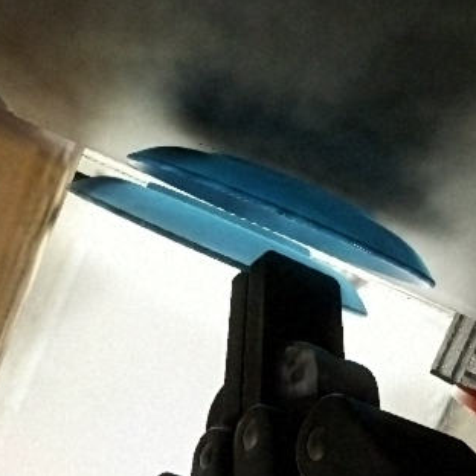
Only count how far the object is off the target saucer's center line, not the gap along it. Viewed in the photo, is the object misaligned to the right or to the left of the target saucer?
Left

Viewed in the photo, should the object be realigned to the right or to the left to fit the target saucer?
Right

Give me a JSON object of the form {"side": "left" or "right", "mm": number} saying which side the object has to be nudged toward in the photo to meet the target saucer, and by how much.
{"side": "right", "mm": 13.5}
